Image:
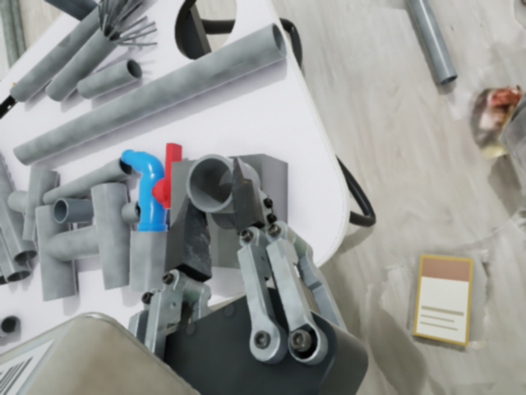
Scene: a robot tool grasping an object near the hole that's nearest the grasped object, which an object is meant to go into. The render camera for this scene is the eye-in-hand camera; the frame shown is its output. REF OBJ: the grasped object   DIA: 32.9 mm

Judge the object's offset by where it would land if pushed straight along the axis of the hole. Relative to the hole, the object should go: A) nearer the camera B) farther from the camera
B
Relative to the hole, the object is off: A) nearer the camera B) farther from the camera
A
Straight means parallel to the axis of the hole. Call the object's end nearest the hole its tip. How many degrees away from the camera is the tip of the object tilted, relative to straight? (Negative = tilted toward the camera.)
5°
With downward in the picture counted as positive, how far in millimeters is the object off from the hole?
-13.0 mm
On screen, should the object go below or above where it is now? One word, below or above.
below
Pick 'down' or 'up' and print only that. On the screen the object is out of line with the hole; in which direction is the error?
up
